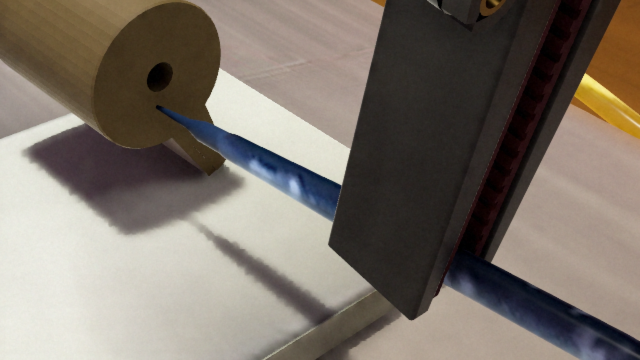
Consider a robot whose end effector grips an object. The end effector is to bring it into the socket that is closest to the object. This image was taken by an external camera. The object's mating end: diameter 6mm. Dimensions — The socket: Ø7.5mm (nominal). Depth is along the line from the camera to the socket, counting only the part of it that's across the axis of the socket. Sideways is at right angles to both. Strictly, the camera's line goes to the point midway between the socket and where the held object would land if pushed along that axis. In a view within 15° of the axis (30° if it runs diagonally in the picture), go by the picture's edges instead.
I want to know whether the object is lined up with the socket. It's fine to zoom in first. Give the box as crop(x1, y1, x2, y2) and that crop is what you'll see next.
crop(100, 30, 250, 180)
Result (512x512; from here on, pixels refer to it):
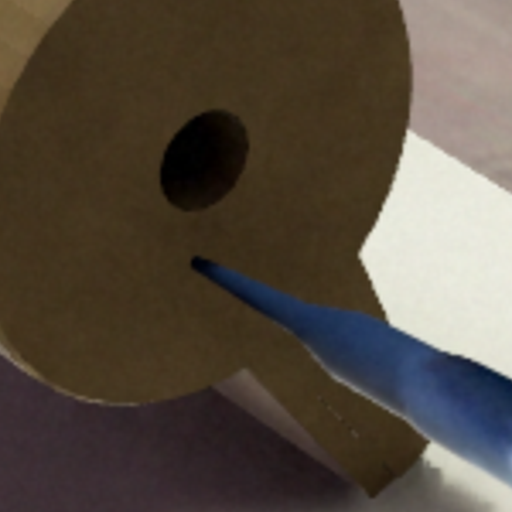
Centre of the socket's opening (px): (204, 160)
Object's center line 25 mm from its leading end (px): (431, 388)
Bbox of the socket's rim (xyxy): [159, 110, 249, 211]
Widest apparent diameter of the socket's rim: 111 px
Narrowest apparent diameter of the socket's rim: 78 px
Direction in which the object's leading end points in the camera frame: [-0.70, -0.37, 0.61]
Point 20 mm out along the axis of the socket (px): (391, 280)
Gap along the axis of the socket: 2 mm
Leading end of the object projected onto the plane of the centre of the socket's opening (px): (179, 251)
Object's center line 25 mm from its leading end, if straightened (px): (430, 419)
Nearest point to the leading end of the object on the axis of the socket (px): (221, 171)

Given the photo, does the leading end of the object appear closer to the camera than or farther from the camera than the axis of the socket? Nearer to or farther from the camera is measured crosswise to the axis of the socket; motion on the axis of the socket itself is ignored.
Farther

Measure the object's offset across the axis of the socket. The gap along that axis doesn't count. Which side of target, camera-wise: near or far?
Far.

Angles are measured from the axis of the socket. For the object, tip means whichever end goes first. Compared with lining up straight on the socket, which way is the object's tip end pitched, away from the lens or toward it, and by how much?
Away from the lens, 4°

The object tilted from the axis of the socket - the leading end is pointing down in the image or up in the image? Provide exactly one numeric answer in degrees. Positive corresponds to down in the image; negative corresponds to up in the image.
4

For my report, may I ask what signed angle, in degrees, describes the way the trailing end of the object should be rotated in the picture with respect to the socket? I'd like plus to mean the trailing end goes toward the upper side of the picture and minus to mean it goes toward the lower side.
-4°
